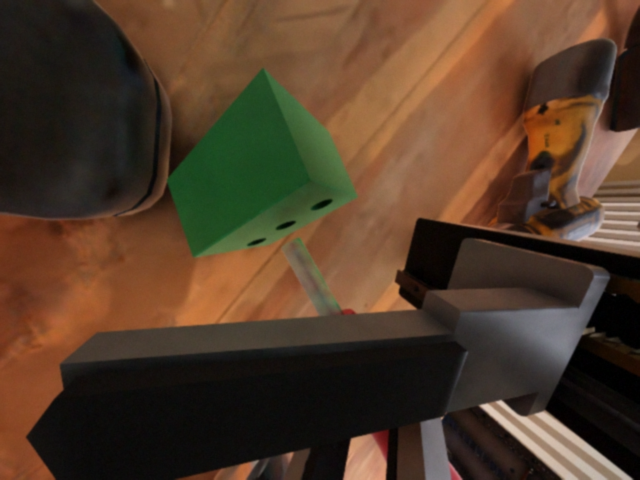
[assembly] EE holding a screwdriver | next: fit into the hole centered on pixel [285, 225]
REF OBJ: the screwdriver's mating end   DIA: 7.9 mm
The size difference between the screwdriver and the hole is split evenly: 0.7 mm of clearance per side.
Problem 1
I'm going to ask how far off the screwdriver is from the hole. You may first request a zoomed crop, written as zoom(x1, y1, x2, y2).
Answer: zoom(170, 140, 370, 340)
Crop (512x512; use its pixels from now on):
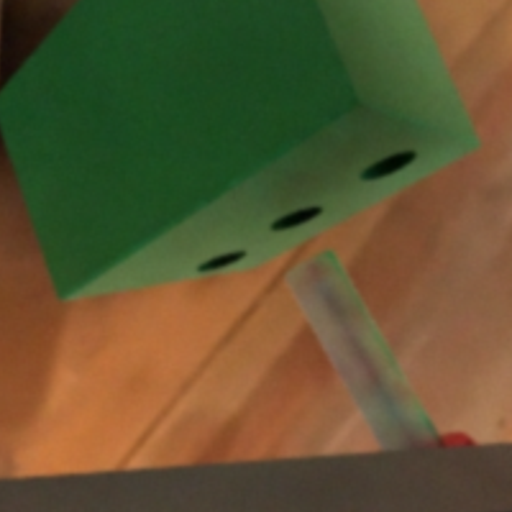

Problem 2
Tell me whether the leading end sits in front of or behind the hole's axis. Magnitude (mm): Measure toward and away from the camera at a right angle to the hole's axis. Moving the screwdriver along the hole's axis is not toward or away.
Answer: in front, 13.8 mm

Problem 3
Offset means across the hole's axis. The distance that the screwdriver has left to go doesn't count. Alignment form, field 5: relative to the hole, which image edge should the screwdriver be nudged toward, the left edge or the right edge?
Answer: Right edge

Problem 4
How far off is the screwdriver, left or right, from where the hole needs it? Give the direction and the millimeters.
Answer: 0.9 mm left
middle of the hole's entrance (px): (296, 218)
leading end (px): (308, 263)
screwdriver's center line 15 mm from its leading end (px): (362, 357)
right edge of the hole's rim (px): (322, 209)
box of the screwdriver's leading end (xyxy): [283, 248, 332, 277]
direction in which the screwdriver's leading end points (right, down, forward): [-0.50, -0.86, 0.06]
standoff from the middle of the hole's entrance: 9.7 mm
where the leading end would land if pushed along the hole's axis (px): (282, 199)
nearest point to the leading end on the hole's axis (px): (317, 271)
